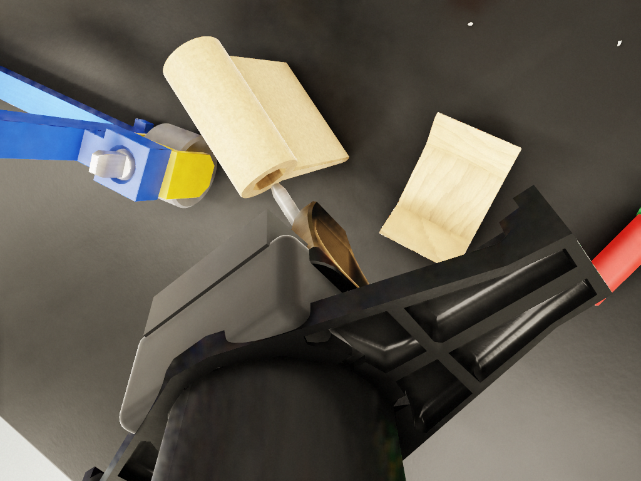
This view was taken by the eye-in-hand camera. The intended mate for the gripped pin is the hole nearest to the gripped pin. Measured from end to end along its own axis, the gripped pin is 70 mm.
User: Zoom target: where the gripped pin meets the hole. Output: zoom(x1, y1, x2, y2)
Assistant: zoom(210, 130, 310, 230)
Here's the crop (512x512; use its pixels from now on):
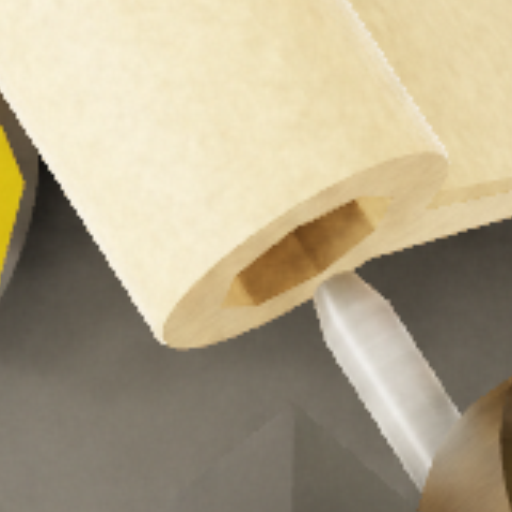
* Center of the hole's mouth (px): (307, 252)
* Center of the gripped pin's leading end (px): (331, 281)
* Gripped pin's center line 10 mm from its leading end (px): (396, 384)
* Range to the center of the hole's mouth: 20.2 cm
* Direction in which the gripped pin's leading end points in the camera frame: [-0.54, -0.84, 0.11]
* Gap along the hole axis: 2.3 mm
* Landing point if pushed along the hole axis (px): (315, 257)
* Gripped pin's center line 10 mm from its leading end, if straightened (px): (397, 384)

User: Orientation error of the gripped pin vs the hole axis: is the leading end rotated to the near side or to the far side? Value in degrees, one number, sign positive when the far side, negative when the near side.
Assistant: +1
